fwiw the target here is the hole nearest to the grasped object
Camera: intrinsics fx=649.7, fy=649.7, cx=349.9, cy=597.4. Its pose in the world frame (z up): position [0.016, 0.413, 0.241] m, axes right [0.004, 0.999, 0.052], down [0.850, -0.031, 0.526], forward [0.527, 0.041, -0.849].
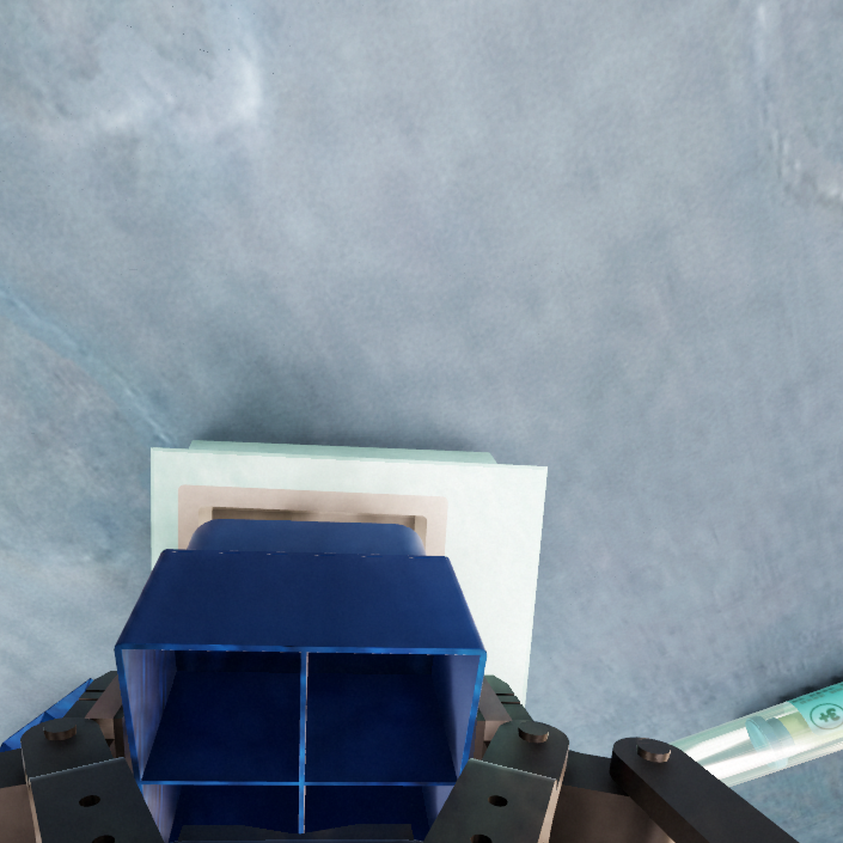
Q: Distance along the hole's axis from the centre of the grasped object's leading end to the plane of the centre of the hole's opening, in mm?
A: Hard to tell from nearly end-on: roughly 11 to 31 mm. A side view would settle it.
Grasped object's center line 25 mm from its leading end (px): (305, 677)
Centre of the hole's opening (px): (310, 622)
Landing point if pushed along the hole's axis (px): (307, 612)
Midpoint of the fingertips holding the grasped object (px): (305, 692)
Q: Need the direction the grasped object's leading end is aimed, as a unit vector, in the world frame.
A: [0.04, 0.01, -1.00]
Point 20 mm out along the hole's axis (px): (309, 638)
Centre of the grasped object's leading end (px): (307, 622)
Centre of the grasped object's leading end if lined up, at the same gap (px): (309, 634)
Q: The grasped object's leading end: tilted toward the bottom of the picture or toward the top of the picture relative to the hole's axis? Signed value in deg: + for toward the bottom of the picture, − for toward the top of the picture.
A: -19.5
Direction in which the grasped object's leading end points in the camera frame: [-0.04, -0.49, 0.87]
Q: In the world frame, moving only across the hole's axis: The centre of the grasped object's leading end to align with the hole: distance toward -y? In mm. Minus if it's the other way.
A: -1
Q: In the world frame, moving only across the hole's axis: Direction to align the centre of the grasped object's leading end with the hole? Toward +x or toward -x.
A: +x
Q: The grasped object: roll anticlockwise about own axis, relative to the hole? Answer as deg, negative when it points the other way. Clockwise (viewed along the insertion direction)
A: +0.8
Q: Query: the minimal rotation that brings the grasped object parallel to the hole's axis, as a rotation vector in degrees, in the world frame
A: [-1, -20, 0]
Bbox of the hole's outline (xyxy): [197, 505, 427, 731]
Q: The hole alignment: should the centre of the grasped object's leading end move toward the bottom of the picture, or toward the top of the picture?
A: Down
